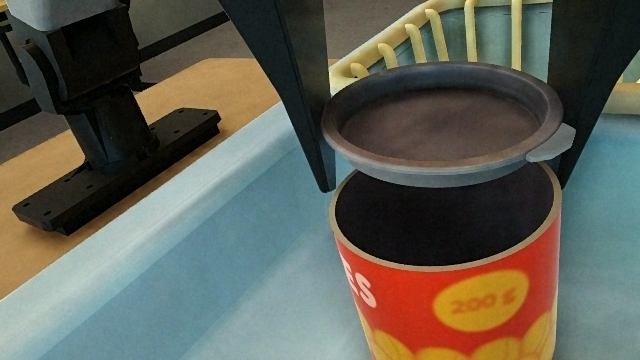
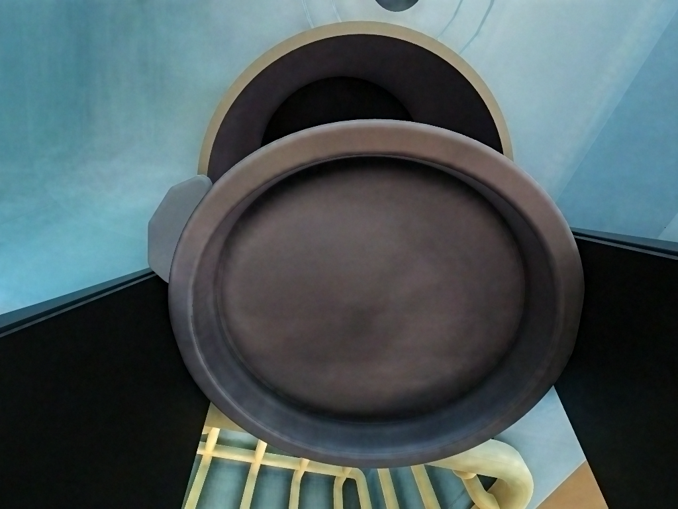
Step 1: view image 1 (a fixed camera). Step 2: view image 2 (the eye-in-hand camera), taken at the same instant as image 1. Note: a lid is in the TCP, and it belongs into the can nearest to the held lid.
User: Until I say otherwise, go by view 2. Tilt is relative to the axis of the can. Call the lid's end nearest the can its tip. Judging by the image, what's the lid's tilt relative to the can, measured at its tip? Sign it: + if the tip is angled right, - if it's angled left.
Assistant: 5°
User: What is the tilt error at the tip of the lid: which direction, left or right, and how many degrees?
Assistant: Right, 5°
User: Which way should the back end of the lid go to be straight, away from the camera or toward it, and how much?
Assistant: Away from the camera, 3 degrees.
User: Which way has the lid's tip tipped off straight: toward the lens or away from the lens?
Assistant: Away from the lens, by 3°.
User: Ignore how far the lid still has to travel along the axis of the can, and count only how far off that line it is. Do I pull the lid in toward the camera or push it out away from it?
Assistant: Pull it in toward the camera, 15.7 mm.
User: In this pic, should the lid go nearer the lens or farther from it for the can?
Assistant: Nearer
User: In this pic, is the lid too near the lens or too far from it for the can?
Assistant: Too far
